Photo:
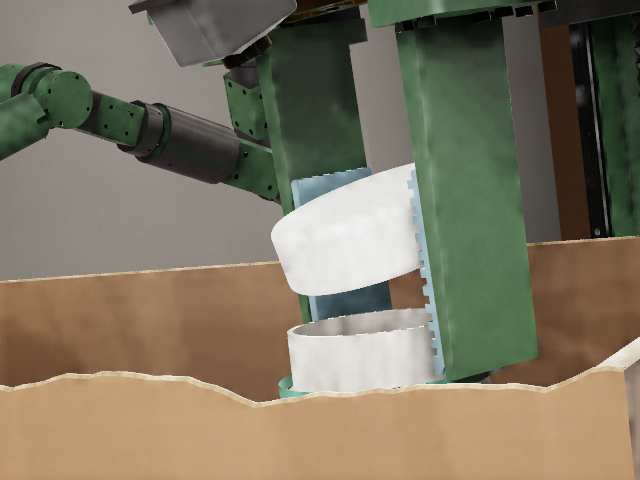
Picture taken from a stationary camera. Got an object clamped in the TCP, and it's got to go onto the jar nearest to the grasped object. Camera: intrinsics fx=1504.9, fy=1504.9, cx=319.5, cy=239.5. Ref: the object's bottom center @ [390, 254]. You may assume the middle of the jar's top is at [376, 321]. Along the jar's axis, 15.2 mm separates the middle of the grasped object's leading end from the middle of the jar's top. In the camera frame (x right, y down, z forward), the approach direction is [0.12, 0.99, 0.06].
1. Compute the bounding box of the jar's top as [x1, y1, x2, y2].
[286, 307, 466, 337]
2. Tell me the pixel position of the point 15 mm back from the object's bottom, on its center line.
[369, 196]
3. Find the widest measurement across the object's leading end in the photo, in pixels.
210 px
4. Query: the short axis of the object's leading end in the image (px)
47 px
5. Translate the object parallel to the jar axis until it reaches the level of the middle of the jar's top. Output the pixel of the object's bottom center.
[397, 317]
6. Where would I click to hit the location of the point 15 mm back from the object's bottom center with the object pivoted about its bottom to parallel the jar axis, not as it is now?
[383, 192]
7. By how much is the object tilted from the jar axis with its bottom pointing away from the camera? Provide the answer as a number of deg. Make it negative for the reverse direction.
9
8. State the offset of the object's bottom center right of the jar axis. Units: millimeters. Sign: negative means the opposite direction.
5
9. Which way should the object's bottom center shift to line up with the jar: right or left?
left
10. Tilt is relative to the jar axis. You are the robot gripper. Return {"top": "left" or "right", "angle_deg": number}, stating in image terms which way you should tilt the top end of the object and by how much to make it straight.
{"top": "right", "angle_deg": 13}
